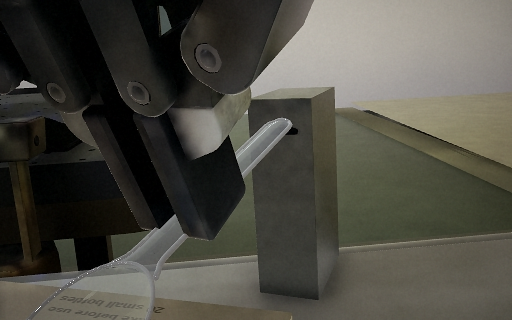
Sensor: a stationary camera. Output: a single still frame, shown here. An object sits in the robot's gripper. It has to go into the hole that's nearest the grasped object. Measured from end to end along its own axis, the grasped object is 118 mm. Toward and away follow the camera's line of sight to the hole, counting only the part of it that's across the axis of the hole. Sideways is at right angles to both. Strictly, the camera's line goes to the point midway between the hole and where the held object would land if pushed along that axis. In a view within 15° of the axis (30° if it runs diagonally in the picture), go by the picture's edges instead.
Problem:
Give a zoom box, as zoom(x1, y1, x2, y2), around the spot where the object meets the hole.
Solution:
zoom(230, 80, 350, 200)
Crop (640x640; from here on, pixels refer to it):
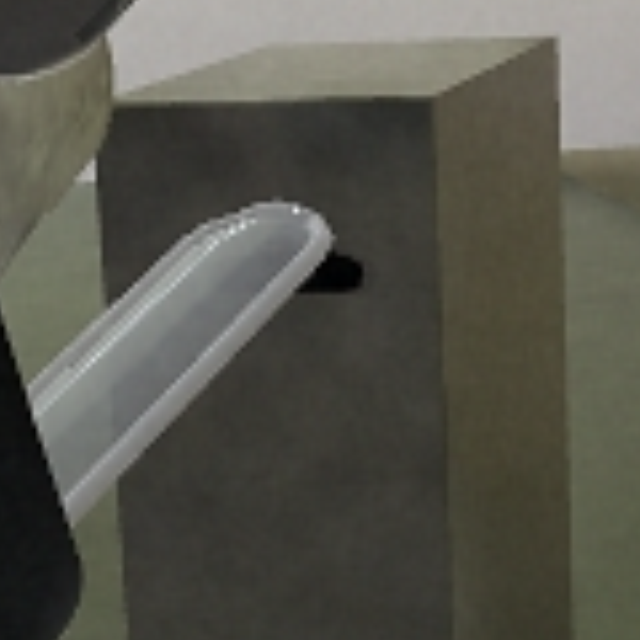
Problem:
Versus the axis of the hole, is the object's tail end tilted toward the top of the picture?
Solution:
no
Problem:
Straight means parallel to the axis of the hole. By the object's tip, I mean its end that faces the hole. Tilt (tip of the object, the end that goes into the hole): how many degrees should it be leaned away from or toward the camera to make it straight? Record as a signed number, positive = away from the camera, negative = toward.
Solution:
17°
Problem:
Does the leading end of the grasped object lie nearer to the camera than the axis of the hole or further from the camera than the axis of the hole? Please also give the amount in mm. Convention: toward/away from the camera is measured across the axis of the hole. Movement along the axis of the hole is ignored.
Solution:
5.0 mm nearer
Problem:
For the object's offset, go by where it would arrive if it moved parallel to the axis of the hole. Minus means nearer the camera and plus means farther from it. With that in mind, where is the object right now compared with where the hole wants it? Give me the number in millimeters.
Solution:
-5.0 mm
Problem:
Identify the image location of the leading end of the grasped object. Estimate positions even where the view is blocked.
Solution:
(283,212)
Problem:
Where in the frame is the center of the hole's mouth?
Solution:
(285,271)
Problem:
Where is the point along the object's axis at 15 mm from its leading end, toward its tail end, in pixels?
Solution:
(180,316)
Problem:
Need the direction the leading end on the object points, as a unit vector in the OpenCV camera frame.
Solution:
[0.47, -0.49, 0.73]
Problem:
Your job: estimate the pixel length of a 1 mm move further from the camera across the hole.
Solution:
13.4
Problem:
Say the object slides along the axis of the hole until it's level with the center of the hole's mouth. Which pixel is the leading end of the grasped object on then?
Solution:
(319,192)
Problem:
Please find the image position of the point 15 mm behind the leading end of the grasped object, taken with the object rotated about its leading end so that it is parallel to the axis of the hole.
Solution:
(212,250)
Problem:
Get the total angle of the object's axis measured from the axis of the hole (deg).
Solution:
20
